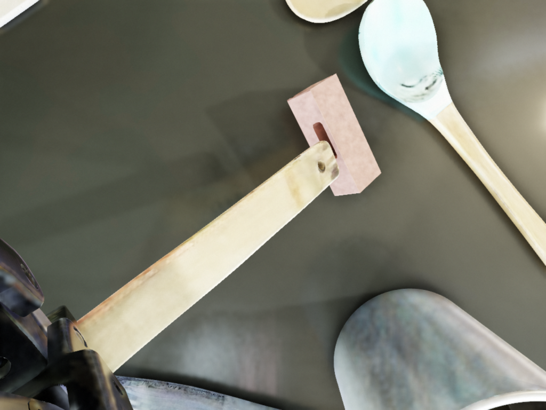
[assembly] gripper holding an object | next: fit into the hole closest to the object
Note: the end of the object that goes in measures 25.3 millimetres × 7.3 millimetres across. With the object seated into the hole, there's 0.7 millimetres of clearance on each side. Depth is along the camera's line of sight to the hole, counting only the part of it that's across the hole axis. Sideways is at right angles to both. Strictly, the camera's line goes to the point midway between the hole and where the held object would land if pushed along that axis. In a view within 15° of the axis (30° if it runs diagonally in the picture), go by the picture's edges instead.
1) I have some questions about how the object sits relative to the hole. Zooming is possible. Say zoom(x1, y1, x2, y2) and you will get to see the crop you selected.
zoom(220, 80, 420, 280)
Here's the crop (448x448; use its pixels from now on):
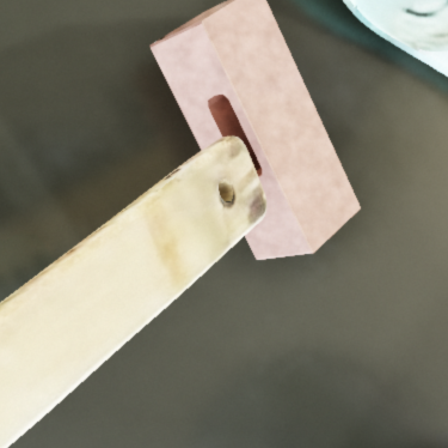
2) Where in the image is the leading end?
x=249, y=172
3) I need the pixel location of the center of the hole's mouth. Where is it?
x=235, y=137
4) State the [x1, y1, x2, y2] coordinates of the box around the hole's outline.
[204, 91, 265, 181]
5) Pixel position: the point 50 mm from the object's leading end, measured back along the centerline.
x=147, y=254
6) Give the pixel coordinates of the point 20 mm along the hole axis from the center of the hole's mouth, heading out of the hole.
x=191, y=170
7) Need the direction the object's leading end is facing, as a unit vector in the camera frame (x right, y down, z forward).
[0.58, -0.47, 0.67]
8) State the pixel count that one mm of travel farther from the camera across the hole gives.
2.5
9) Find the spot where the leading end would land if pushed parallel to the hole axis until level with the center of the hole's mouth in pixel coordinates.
x=268, y=157
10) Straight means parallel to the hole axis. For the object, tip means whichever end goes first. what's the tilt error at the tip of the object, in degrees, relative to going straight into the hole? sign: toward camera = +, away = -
-10°
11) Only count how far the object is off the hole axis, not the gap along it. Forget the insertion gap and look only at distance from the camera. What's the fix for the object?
Move it away from the camera.
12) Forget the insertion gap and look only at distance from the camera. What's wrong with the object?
Too close to the camera.
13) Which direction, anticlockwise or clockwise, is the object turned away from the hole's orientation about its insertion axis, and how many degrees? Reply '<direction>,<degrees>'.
clockwise,3
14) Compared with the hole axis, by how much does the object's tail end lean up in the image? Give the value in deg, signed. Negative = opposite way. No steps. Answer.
0
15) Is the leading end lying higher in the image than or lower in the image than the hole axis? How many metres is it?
lower, 0.0101 m
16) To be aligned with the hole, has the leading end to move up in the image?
yes
